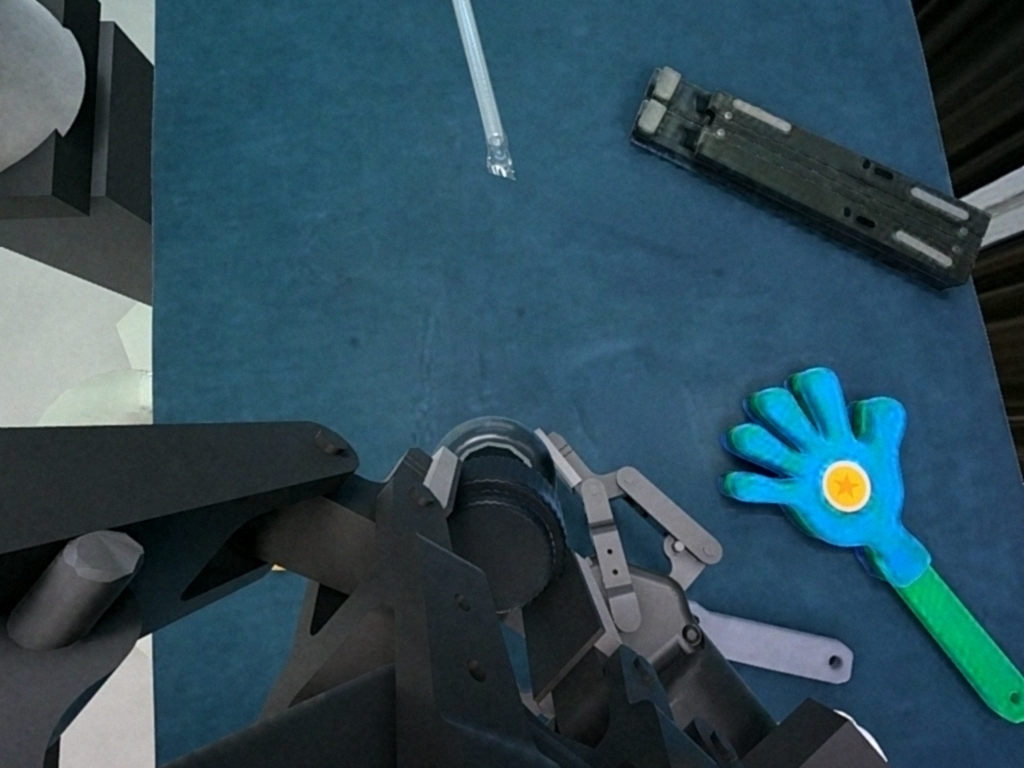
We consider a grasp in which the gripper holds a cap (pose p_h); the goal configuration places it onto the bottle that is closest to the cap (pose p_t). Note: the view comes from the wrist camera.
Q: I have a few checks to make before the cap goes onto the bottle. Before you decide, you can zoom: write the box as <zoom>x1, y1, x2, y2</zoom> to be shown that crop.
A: <zoom>350, 360, 630, 640</zoom>
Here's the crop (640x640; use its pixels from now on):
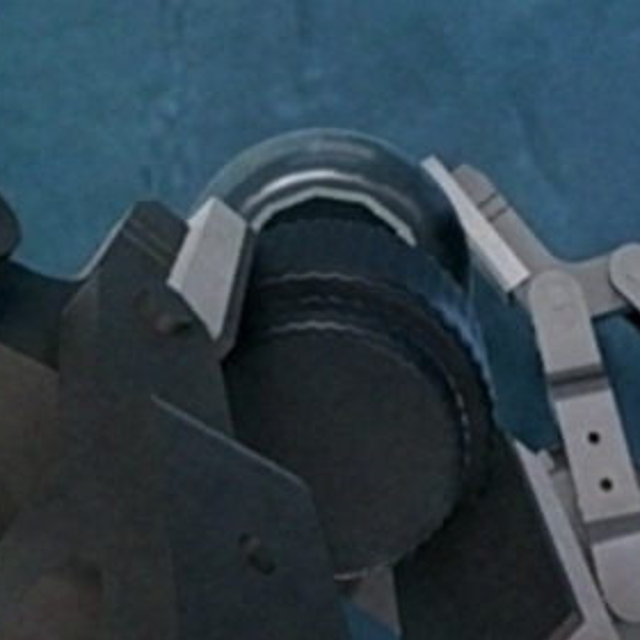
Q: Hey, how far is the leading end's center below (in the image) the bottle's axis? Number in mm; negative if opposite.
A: 5
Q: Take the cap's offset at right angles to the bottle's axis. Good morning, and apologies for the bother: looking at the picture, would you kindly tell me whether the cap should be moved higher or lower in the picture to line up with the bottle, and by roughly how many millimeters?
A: Higher, by 5 mm
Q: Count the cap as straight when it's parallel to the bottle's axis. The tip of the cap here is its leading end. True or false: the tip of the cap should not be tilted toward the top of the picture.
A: True
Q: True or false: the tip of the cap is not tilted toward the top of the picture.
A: False
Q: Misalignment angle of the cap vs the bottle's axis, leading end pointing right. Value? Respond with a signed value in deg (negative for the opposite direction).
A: 4
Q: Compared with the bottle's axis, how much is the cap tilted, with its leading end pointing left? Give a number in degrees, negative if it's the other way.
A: -4
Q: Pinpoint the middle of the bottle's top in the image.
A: (325, 290)
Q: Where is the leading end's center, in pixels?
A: (328, 363)
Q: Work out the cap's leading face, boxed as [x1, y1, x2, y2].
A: [172, 215, 485, 501]
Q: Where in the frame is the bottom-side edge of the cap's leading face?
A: (330, 501)
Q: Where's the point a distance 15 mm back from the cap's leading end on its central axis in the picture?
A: (319, 429)
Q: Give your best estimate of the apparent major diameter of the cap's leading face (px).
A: 314
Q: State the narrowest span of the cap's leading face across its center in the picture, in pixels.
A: 284
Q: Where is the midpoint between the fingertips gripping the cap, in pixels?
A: (325, 403)
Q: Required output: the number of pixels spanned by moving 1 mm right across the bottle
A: 5.8
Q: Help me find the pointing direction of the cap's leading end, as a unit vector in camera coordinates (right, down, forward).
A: [0.03, -0.22, 0.98]
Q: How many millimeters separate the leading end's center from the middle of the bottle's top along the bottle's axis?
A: Hard to tell from nearly end-on: roughly 33 to 52 mm. A look from the side would settle it.
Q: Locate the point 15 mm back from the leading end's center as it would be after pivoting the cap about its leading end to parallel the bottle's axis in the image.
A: (329, 386)
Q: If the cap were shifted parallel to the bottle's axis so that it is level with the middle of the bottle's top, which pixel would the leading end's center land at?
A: (325, 322)
